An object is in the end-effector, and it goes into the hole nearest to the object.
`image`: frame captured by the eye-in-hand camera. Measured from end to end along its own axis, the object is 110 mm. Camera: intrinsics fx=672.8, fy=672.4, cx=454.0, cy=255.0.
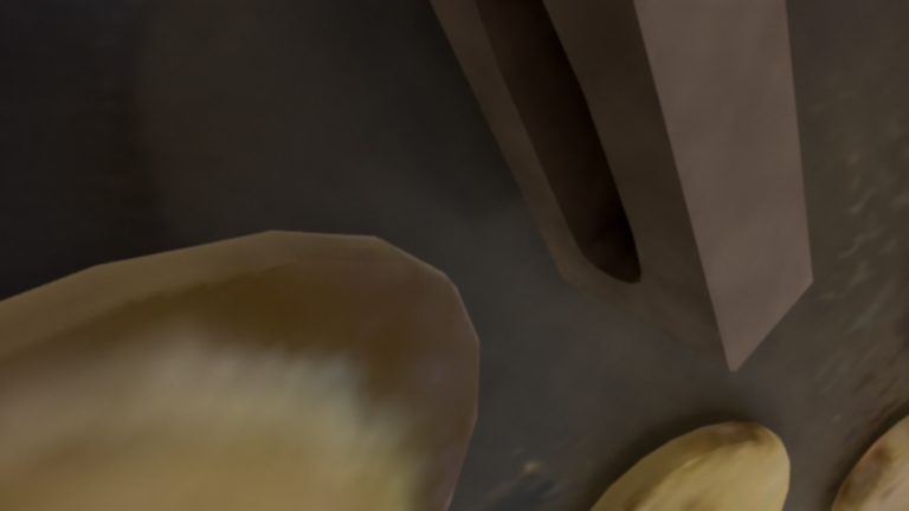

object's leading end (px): (456,303)
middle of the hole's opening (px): (567,153)
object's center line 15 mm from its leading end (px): (352,406)
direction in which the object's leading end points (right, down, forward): [0.66, -0.62, 0.43]
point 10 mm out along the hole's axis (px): (503,213)
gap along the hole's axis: 19.8 mm
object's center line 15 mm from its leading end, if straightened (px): (349,406)
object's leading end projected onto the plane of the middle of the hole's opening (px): (581,181)
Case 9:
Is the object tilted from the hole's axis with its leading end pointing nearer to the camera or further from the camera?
further
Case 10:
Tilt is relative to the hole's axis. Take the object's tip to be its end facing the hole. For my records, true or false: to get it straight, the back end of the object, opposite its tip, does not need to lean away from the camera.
False
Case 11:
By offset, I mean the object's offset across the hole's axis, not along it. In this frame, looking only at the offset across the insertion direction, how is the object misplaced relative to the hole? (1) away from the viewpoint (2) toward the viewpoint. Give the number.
1
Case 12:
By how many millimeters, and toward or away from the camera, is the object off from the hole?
2.4 mm away from the camera.
